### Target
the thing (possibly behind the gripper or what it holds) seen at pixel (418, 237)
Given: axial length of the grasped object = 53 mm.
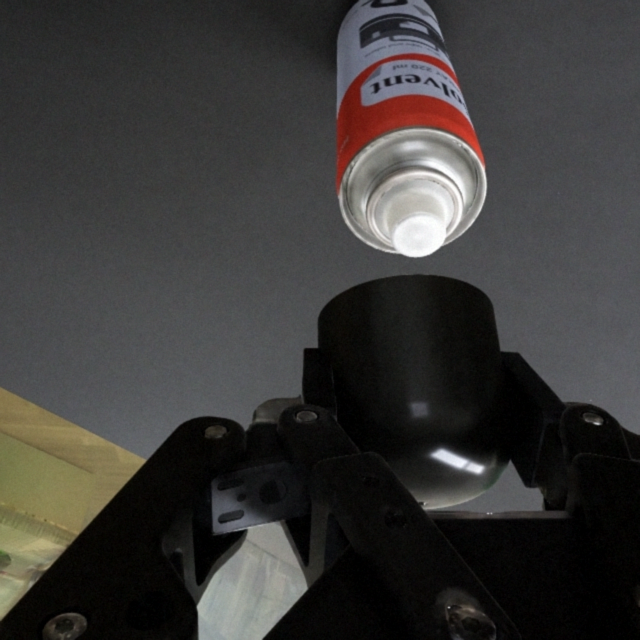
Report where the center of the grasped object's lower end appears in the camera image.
[404, 322]

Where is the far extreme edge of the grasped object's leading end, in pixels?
[411, 358]

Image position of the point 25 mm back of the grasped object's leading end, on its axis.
[411, 400]

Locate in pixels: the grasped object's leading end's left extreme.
[319, 331]

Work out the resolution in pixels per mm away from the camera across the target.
2.5

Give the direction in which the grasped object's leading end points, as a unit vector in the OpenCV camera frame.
[-0.01, -0.87, 0.49]

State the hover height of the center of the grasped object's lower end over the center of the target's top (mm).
26.2

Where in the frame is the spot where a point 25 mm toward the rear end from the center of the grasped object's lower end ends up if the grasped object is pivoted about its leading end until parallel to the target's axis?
[411, 388]

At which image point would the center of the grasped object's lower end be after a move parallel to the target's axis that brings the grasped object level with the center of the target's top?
[397, 265]

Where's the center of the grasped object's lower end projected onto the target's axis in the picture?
[427, 293]

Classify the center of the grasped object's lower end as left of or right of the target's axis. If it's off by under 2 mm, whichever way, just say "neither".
left

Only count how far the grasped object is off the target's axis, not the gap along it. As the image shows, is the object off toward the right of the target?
No

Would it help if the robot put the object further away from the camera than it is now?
No

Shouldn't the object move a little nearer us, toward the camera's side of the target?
Yes

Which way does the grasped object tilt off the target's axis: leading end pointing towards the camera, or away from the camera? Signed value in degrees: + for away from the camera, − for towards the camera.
-15

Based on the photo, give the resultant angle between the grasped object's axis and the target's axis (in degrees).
15
